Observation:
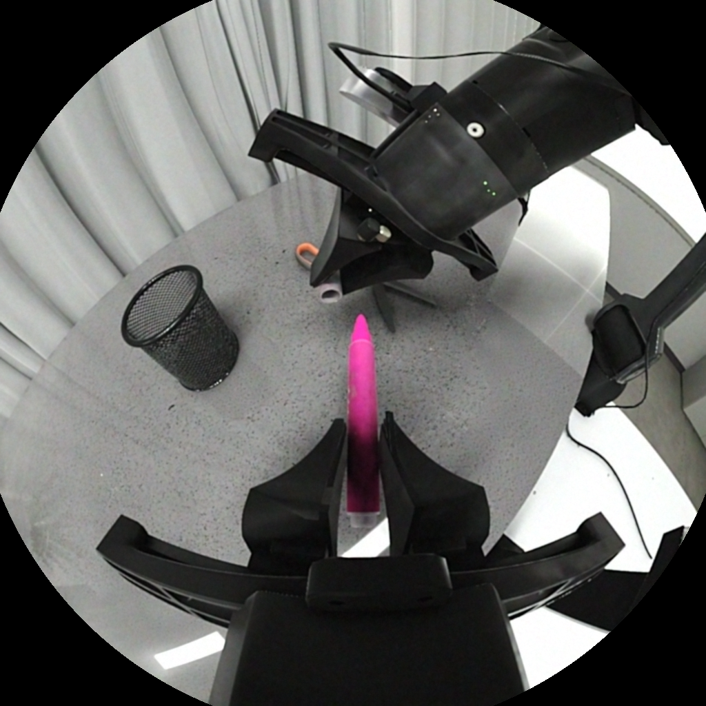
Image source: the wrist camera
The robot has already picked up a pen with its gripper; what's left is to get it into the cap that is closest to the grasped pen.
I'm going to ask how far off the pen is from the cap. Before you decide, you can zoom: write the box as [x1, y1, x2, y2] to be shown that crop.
[300, 240, 430, 370]
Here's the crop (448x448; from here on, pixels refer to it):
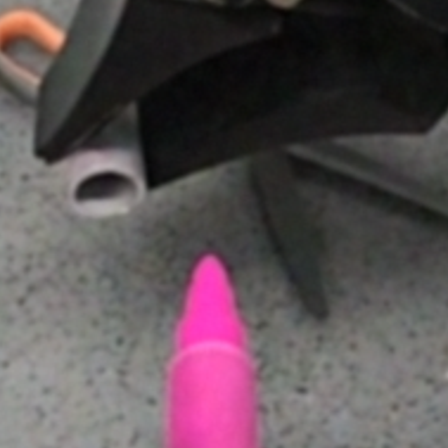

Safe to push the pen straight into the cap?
Not yet. Swing the pen's tail end 7° to the right and 6° further from the camera, pivoting on its leading end. Shift the pen 17.8 mm to the left and 5.5 mm nearer to the camera. Then push it straight in.
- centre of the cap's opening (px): (106, 193)
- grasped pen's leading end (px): (209, 259)
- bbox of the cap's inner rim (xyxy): [73, 171, 138, 213]
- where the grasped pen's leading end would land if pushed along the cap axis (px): (199, 198)
